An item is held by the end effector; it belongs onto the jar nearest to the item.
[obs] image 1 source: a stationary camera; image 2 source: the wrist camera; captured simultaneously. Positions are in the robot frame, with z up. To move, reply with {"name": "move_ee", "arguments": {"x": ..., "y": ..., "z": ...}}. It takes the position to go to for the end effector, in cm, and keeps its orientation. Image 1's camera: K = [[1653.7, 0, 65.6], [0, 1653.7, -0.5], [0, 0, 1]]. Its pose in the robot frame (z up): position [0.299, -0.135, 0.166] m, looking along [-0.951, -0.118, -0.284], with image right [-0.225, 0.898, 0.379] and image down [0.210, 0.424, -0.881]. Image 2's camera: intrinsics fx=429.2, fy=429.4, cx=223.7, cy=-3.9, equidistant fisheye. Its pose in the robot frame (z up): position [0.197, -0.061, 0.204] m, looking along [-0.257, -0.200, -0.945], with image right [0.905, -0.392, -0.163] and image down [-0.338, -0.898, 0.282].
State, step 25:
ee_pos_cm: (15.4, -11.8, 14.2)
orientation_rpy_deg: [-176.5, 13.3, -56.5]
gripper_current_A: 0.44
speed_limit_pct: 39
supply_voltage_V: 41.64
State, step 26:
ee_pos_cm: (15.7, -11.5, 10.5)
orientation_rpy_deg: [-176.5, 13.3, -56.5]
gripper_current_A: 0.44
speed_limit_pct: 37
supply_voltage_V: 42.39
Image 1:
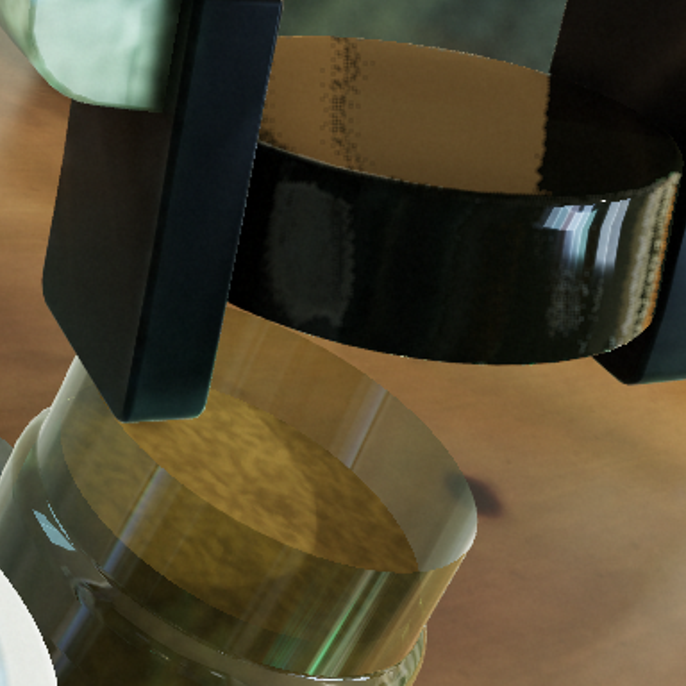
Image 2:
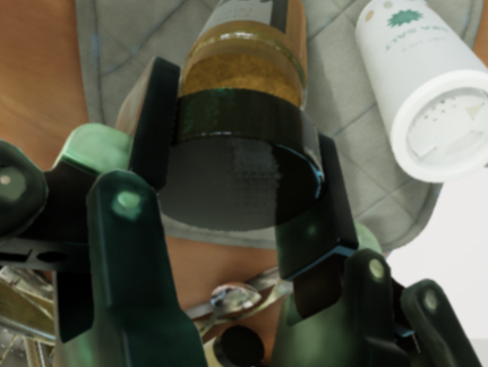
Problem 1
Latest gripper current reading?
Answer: 0.44 A
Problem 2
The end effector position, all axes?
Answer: (15.7, -11.5, 10.5)
